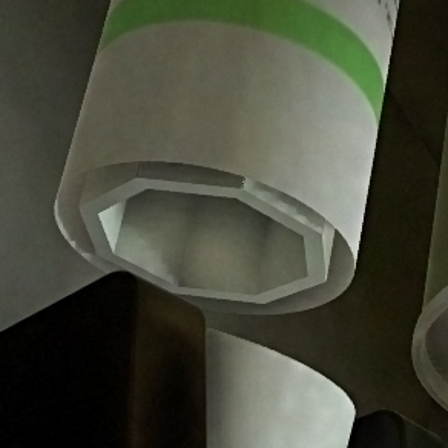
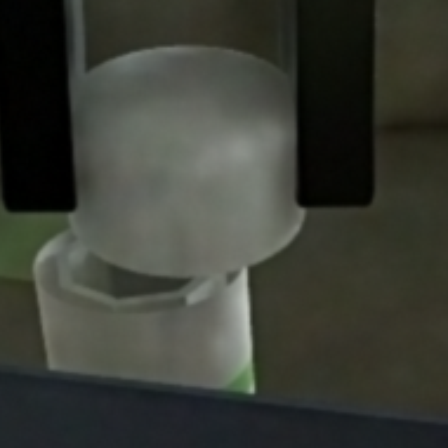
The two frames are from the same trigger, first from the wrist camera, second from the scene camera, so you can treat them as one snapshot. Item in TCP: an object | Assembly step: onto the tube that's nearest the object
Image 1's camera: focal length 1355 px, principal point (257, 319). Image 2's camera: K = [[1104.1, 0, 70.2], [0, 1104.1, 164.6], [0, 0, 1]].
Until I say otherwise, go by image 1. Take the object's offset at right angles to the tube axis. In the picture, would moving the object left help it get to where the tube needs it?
Yes
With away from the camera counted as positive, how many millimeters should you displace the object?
-6.2 mm
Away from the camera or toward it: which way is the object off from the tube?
away
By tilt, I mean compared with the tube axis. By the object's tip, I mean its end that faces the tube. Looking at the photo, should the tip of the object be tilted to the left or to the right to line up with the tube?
To the left.
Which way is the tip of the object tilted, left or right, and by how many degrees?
Right, 4 degrees
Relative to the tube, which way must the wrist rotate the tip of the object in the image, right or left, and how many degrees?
Left, 4 degrees
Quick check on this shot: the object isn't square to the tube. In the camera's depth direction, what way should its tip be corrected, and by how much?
Away from the camera, 7°
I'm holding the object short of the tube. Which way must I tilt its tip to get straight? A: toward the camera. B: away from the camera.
B
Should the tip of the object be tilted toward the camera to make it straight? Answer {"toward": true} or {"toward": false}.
{"toward": false}
